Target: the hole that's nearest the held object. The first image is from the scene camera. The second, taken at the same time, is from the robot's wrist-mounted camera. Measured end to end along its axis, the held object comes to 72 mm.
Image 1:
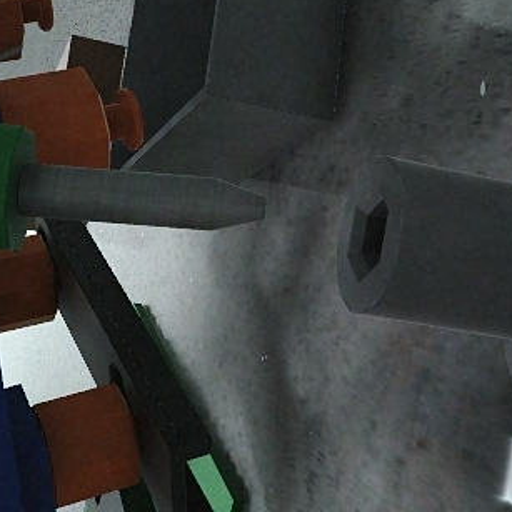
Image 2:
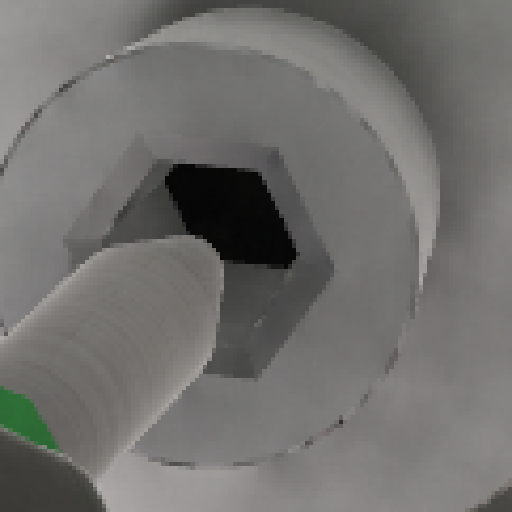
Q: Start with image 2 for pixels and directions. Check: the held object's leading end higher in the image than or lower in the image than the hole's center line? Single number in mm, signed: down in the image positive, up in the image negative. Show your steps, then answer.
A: Leading end at (193,265), hole at (198,255)
Gap along the axis ≈ 15.5 mm
Pushed straight in, it lands at (223,227)
Its miss has a component of 28.9 px up in the image
Scale that way ≈ 19.51 px/mm
Offset = 28.9 / 19.51 = 1.5 mm
Answer: -1.5

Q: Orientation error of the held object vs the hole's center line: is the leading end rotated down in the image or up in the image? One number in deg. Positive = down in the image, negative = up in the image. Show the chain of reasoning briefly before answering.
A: Leading end at (193,265)
20 mm back along its center line: (31,427)
If it were straight, that would be at (145,326)
The difference has a component of 110.8 px down in the image
At about 24.08 px/mm, that's 110.8 / 24.08 = 4.6 mm
Its rear end leans asin(4.6 / 20) = 13° that way, so its leading end points up in the image
Answer: -13

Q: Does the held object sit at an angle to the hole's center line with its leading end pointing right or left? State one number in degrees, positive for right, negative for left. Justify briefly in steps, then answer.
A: Leading end at (193,265)
20 mm back along its center line: (31,427)
If it were straight, that would be at (145,326)
The difference has a component of 117.5 px left
At about 24.32 px/mm, that's 117.5 / 24.32 = 4.8 mm
Its rear end leans asin(4.8 / 20) = 14° that way, so its leading end points right
Answer: 14

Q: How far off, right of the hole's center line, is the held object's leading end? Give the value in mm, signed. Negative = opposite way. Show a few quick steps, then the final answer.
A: Leading end at (193,265), hole at (198,255)
Gap along the axis ≈ 15.5 mm
Pushed straight in, it lands at (223,227)
Its miss has a component of 25.0 px right
Scale that way ≈ 19.89 px/mm
Offset = 25.0 / 19.89 = 1.3 mm
Answer: 1.3
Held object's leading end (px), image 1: (265,208)
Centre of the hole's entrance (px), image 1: (367,233)
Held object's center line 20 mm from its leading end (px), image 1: (114,196)
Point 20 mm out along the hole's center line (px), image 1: (228,207)
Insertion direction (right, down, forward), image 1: [0.92, 0.20, 0.32]
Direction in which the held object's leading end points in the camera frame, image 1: [1.00, 0.08, 0.02]
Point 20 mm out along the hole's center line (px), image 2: (155,309)
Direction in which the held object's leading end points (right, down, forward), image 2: [0.49, -0.22, 0.84]
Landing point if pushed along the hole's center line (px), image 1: (373,228)

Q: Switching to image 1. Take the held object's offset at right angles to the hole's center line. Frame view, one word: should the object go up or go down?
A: down

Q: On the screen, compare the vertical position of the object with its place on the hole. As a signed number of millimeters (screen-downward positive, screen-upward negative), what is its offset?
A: -0.8 mm
